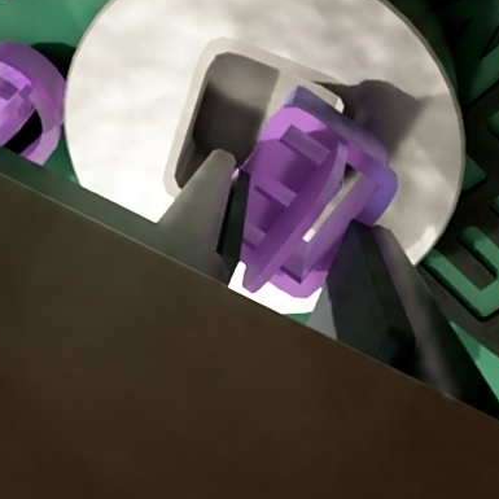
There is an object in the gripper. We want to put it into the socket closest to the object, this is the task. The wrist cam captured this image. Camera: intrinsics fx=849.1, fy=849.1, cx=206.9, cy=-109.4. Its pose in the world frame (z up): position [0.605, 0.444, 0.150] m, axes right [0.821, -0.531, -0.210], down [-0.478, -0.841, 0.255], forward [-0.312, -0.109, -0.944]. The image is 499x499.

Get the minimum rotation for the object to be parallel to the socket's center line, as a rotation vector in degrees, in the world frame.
[4, -2, 0]

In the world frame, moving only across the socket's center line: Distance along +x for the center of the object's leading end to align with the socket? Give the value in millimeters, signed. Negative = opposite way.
-7

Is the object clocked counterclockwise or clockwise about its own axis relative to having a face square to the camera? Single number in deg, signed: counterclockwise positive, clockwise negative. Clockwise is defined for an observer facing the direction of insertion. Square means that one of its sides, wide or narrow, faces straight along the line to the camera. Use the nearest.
-23.0

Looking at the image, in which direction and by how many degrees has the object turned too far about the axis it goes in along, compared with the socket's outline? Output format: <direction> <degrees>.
clockwise 13.7

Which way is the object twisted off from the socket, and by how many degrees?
Clockwise, 13.7°

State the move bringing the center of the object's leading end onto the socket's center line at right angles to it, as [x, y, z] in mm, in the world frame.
[-6.7, 5.9, 0.0]

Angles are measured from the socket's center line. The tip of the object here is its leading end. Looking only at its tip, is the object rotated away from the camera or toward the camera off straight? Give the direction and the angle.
Away from the camera, 4.2°

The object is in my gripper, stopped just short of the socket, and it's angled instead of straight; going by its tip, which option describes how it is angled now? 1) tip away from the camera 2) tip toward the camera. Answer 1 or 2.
1

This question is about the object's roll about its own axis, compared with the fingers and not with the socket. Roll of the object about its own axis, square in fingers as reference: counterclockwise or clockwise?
clockwise

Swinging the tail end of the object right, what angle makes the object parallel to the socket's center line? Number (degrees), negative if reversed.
1.0

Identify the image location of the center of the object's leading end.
(303, 167)

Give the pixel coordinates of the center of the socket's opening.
(254, 143)

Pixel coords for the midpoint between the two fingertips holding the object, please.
(274, 260)

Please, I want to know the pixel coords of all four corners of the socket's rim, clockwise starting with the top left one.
(215, 44), (351, 97), (291, 238), (165, 185)

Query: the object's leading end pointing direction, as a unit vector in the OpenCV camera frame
[0.21, -0.18, 0.96]

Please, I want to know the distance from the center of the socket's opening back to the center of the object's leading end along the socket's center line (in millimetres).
3 mm

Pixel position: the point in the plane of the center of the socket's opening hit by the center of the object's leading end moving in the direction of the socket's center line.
(305, 156)
